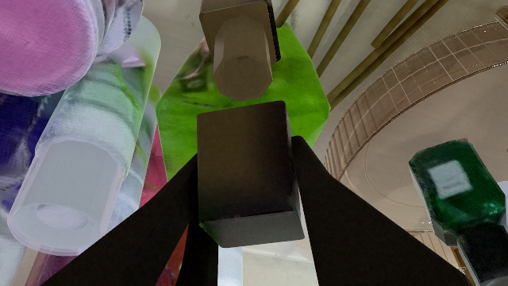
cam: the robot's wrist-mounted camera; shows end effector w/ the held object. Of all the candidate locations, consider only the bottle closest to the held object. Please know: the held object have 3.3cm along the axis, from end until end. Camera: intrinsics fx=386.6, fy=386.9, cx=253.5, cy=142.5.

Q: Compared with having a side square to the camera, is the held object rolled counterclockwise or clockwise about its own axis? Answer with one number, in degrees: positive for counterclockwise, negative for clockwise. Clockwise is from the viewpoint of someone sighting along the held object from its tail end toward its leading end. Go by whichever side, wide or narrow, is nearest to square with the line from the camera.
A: 9.8
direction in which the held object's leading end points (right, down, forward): [-0.06, -0.86, 0.51]

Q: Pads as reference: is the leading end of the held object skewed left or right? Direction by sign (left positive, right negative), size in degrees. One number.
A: -0.8
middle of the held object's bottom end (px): [249, 133]
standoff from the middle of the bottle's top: 31.9 mm

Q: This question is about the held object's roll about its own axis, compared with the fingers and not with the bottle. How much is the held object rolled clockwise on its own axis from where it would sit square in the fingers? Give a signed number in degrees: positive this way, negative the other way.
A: 0.4
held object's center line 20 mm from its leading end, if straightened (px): [251, 179]

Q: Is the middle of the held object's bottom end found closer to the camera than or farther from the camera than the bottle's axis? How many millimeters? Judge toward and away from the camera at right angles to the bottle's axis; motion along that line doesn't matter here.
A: 0.3 mm farther
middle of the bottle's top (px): [243, 78]
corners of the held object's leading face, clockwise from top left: [194, 114], [284, 99], [295, 150], [221, 161]
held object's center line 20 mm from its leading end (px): [252, 188]

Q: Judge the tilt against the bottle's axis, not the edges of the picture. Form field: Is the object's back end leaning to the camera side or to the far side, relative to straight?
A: The back end leans 15.1° to the far side.

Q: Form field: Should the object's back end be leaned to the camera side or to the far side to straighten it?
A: The back end should be leaned 15.1° to the camera side.
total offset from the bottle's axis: 1.6 mm
